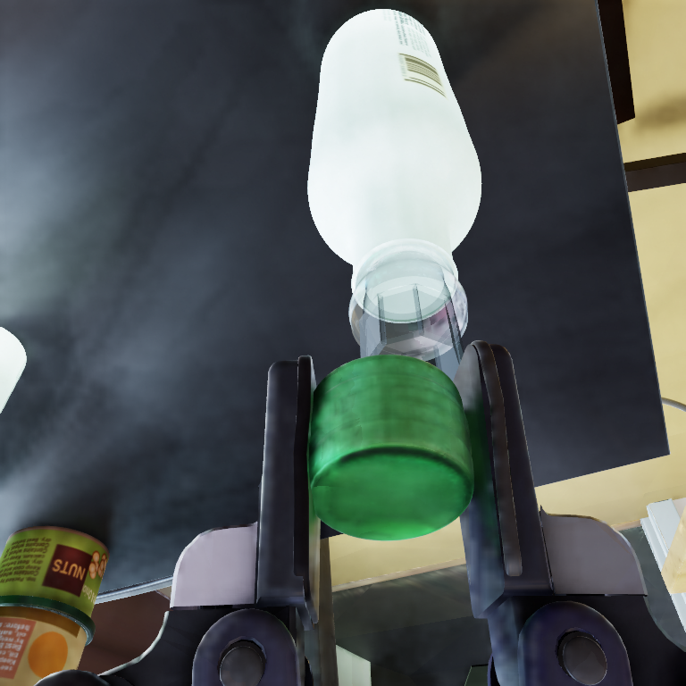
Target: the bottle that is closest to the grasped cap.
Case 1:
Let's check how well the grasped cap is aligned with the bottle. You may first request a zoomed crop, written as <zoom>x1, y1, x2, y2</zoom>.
<zoom>150, 200, 500, 550</zoom>
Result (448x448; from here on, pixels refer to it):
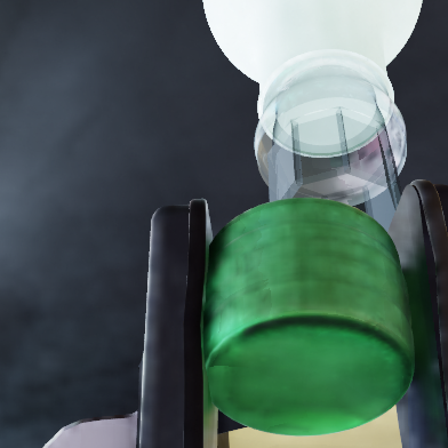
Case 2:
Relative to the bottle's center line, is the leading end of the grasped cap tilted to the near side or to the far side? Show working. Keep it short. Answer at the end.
Leading end at (299, 265)
10 mm back along its center line: (303, 327)
If it were straight, that would be at (304, 329)
The difference has a component of 2.2 px to the near side
At about 4.93 px/mm, that's 2.2 / 4.93 = 0.4 mm
Its rear end leans asin(0.4 / 10) = 2° that way, so its leading end points to the far side
Answer: Far side
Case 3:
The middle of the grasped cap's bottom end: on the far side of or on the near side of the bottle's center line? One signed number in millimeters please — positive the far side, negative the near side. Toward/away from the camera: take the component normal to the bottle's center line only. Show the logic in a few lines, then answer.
Leading end at (299, 265), bottle at (338, 218)
Gap along the axis ≈ 16.8 mm
Pushed straight on, it lands at (293, 177)
Its miss has a component of 44.8 px to the near side
Scale that way ≈ 4.72 px/mm
Offset = 44.8 / 4.72 = 9.5 mm
Answer: -9.5
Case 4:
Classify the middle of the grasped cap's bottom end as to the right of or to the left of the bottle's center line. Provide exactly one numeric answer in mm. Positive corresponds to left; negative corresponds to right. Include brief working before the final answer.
Leading end at (299, 265), bottle at (338, 218)
Gap along the axis ≈ 16.8 mm
Pushed straight on, it lands at (293, 177)
Its miss has a component of 41.2 px left
Scale that way ≈ 6.7 px/mm
Offset = 41.2 / 6.7 = 6.1 mm
Answer: 6.1
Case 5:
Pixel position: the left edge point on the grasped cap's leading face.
(201, 274)
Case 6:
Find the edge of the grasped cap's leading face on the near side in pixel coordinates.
(290, 192)
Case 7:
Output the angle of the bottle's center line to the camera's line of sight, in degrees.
47
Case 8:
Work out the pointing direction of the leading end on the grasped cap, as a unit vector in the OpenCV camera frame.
[0.00, -0.66, 0.75]
